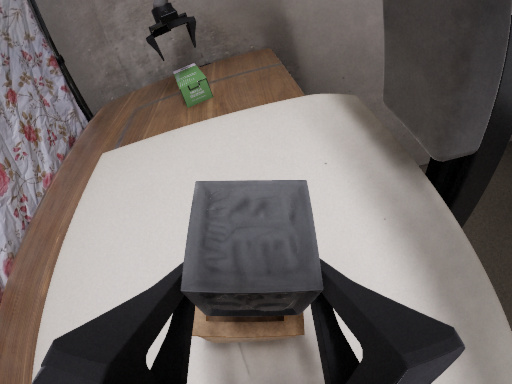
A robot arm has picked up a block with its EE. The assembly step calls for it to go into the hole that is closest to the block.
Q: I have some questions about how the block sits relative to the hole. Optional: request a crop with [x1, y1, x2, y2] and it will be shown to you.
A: [170, 190, 320, 340]
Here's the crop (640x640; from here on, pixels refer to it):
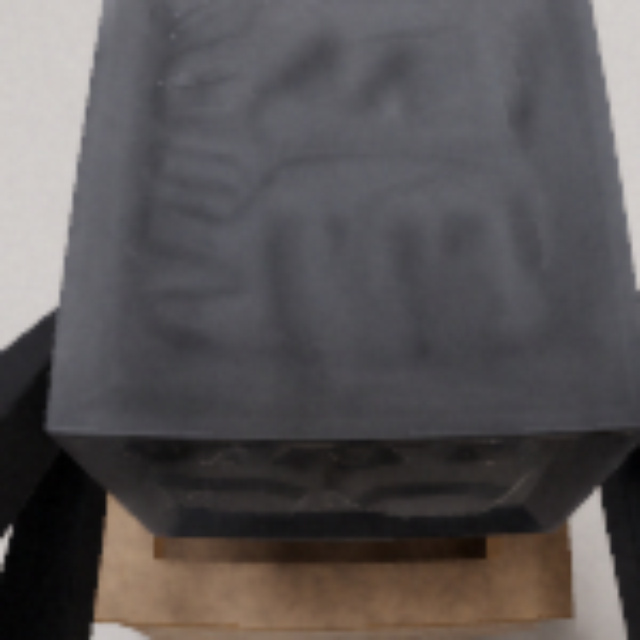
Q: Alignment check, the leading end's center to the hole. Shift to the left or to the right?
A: Left
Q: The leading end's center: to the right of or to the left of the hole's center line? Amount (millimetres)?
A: 3 mm right
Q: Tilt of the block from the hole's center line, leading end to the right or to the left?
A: Right
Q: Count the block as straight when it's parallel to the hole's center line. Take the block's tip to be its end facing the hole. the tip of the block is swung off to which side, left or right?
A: right
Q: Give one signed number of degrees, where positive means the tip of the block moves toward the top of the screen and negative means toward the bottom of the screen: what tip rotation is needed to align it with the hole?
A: 8
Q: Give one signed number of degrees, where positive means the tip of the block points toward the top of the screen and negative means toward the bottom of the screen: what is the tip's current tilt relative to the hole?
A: -8
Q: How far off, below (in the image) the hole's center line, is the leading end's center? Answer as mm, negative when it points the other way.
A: 0
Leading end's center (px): (352, 353)
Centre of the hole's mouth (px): (326, 396)
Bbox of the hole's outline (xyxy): [152, 235, 502, 560]
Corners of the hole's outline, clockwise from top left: (164, 235), (485, 237), (502, 558), (152, 560)
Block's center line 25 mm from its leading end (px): (350, 284)
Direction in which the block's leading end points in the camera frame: [0.00, 0.61, 0.79]
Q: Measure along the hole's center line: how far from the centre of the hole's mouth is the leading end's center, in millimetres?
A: Unclear when looking along the axis: about 31 to 51 mm. A side view would settle it.
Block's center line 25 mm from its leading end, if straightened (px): (363, 310)
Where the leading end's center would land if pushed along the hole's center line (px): (342, 394)
